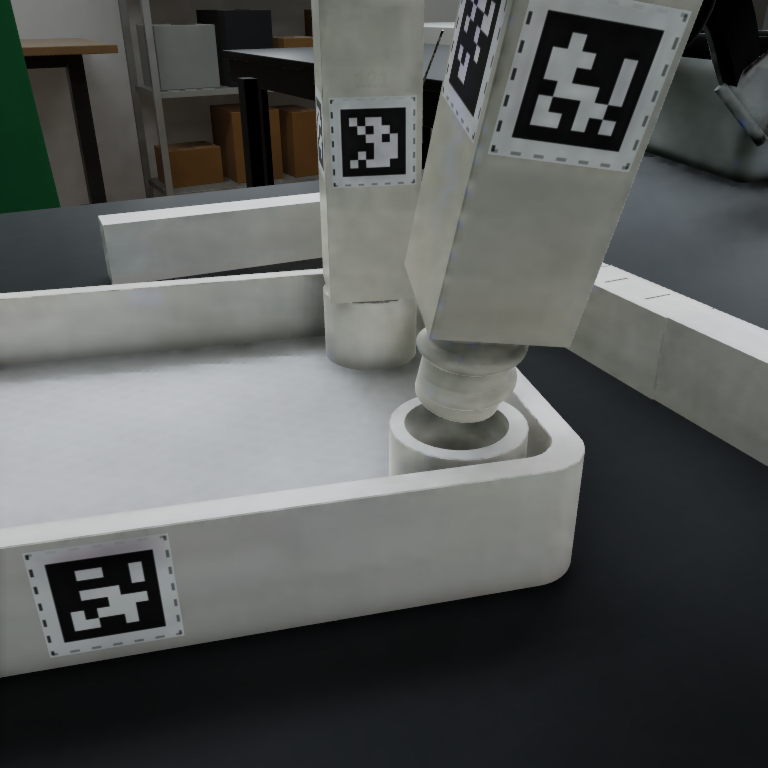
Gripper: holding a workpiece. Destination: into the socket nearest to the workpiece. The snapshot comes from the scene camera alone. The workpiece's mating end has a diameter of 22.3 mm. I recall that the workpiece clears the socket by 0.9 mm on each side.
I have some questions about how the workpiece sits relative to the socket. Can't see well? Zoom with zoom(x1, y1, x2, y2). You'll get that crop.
zoom(210, 140, 670, 600)
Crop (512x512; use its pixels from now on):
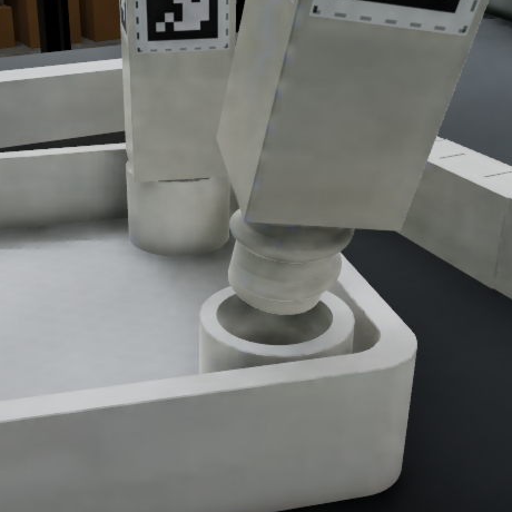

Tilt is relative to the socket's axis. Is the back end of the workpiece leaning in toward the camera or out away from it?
toward

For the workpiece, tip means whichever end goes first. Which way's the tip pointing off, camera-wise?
Away from the camera.

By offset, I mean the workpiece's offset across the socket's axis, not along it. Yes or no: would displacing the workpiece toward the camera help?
Yes

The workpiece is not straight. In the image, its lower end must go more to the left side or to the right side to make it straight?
right

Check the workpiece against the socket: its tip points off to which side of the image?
Left
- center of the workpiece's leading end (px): (273, 286)
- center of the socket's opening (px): (274, 314)
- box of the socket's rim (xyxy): [217, 288, 332, 344]
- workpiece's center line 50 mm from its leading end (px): (337, 66)
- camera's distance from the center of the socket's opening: 18.2 cm
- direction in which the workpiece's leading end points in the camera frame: [-0.17, 0.79, 0.59]
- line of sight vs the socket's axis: 61°
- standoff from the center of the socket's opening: 6 mm
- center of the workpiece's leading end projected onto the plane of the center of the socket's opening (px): (272, 309)
